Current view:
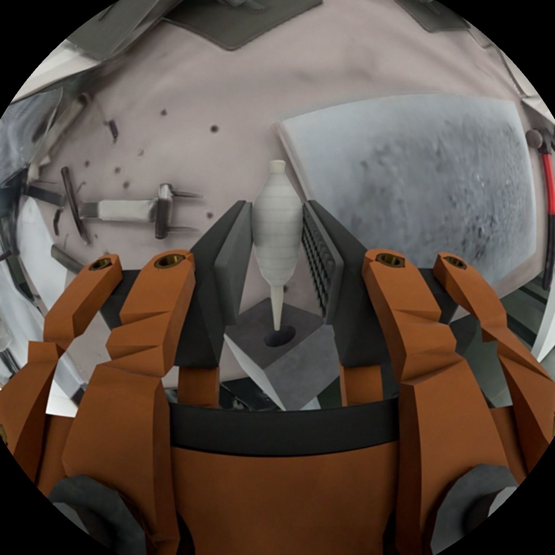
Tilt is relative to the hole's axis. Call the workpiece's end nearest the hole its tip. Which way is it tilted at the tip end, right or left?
left
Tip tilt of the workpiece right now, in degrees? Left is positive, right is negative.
+19°
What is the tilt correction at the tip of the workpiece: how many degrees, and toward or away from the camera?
5° toward the camera
